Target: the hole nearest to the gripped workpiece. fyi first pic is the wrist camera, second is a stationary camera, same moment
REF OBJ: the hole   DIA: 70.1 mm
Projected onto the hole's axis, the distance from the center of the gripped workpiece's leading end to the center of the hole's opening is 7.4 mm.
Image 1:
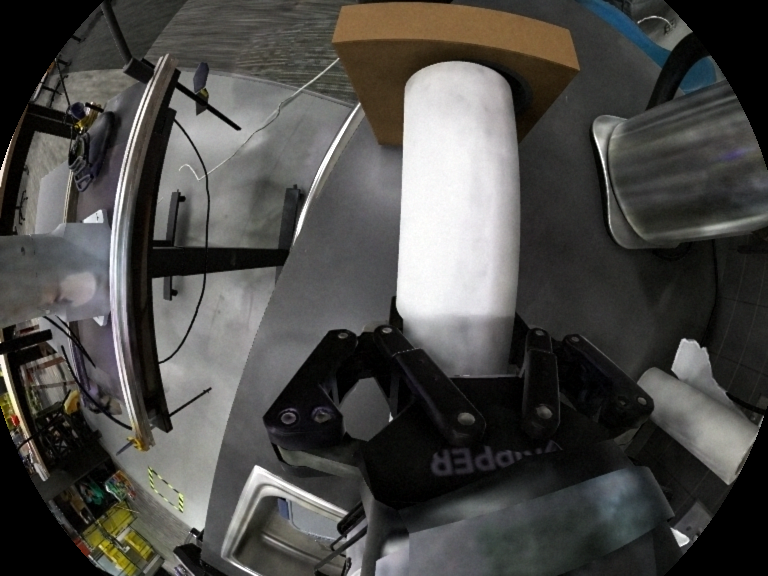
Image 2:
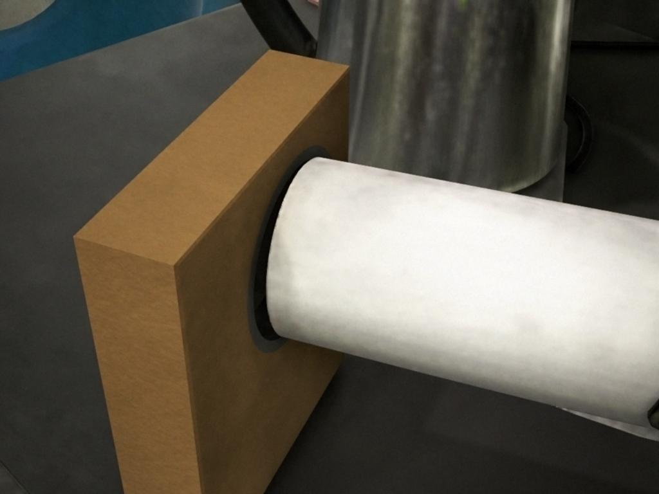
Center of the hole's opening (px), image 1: [472, 96]
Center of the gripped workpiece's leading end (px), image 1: [457, 93]
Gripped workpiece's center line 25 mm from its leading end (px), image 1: [459, 127]
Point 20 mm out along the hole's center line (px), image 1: [472, 121]
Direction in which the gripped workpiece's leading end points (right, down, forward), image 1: [0.04, -0.99, -0.09]
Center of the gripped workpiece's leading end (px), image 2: [301, 247]
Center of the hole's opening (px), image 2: [295, 250]
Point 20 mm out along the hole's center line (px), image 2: [344, 263]
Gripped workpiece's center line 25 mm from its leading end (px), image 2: [367, 261]
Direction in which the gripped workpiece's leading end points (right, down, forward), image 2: [-0.94, -0.20, 0.28]
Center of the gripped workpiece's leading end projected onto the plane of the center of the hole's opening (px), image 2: [282, 242]
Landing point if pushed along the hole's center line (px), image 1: [458, 84]
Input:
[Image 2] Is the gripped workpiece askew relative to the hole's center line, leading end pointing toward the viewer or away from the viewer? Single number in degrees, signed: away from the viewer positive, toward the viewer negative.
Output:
-1
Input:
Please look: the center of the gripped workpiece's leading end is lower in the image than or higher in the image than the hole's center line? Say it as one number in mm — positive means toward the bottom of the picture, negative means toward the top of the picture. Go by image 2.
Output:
-1.6
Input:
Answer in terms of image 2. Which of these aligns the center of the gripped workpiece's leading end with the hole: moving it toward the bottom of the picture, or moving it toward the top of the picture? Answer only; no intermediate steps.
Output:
Down
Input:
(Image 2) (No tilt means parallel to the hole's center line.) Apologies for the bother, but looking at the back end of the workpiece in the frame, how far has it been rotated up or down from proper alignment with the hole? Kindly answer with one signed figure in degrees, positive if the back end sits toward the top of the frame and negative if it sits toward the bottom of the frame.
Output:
+3°
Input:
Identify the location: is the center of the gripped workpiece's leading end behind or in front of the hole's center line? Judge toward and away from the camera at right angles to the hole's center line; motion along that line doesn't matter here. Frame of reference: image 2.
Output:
In front
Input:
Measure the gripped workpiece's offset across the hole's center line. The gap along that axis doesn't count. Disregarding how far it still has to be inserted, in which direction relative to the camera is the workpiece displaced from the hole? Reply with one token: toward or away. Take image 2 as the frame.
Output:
toward
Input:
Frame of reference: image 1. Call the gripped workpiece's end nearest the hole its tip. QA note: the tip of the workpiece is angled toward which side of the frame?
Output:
Left
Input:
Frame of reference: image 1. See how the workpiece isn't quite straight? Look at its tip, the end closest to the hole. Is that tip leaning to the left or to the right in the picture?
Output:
Left
